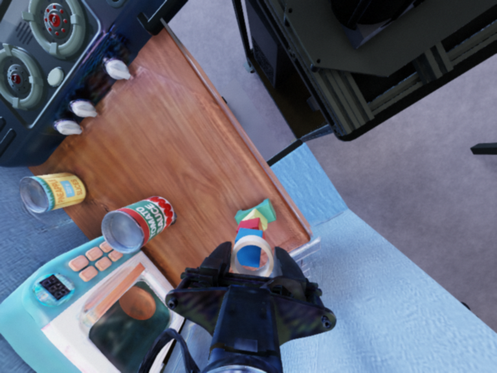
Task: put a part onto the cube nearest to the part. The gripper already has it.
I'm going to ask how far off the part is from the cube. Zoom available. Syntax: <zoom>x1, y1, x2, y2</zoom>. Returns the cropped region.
<zoom>200, 210, 300, 310</zoom>
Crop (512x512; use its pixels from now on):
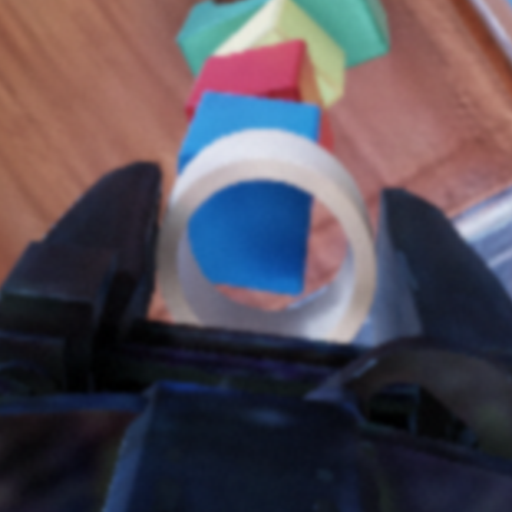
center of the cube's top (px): (240, 227)
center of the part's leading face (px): (267, 229)
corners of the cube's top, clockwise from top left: (177, 151), (316, 171), (302, 301), (169, 279)
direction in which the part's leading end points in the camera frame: [0.05, -0.04, 1.00]
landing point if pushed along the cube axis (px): (271, 209)

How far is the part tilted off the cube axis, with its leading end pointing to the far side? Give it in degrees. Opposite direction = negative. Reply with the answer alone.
10

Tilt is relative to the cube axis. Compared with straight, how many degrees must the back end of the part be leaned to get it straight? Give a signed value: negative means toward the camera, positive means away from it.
+10°

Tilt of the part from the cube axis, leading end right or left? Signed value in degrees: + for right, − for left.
-3

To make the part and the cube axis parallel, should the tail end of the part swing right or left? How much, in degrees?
3° left

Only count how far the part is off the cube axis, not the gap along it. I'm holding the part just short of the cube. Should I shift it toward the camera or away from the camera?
I should shift it away from the camera.

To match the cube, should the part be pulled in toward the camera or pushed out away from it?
Pushed out
